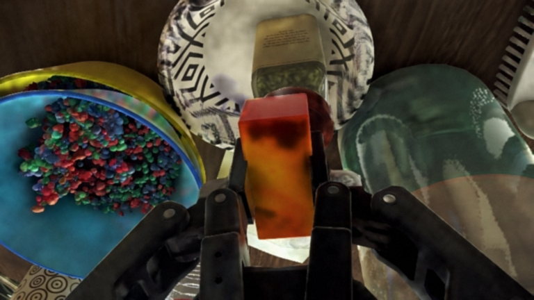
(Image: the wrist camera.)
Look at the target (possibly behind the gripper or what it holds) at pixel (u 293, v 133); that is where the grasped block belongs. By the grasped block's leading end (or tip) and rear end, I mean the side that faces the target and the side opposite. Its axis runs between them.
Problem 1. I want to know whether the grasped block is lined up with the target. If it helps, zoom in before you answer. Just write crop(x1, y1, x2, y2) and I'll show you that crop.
crop(160, 50, 350, 240)
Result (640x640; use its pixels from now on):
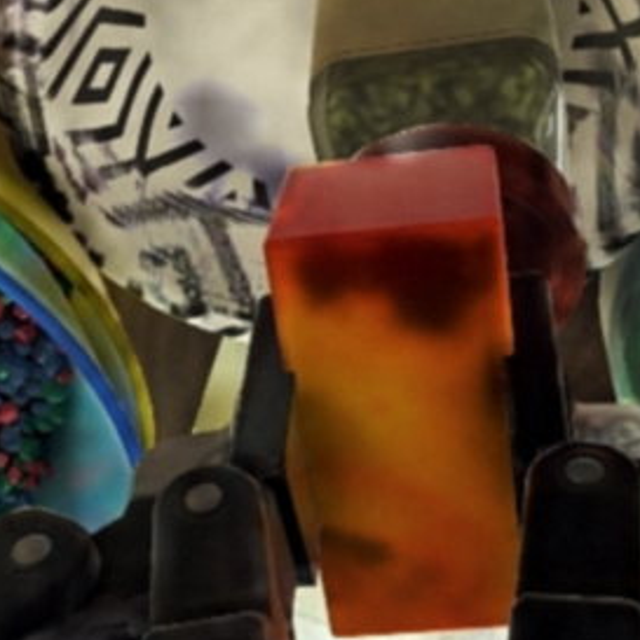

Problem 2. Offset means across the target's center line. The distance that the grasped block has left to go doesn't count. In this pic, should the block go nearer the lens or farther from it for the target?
Farther

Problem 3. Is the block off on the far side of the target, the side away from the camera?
No

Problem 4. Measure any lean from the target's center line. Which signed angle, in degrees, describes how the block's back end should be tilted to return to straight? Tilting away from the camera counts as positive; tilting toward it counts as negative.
+16.0°

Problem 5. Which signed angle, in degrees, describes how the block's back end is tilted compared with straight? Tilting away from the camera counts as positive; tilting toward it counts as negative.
-16.0°
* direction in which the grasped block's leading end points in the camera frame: [0.06, -0.44, 0.90]
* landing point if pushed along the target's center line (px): (413,247)
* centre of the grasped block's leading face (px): (414,346)

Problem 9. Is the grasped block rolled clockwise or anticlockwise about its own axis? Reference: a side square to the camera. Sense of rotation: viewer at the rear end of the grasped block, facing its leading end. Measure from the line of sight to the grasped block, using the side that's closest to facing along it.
anticlockwise

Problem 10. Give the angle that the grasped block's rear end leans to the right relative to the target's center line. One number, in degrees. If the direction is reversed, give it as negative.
-1.0

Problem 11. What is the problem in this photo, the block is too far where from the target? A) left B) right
A

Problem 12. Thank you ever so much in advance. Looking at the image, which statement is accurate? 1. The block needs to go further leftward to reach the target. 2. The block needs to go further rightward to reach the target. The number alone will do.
2
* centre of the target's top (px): (450,279)
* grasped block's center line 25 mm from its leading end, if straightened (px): (415,473)
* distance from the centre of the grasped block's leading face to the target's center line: 8.9 mm
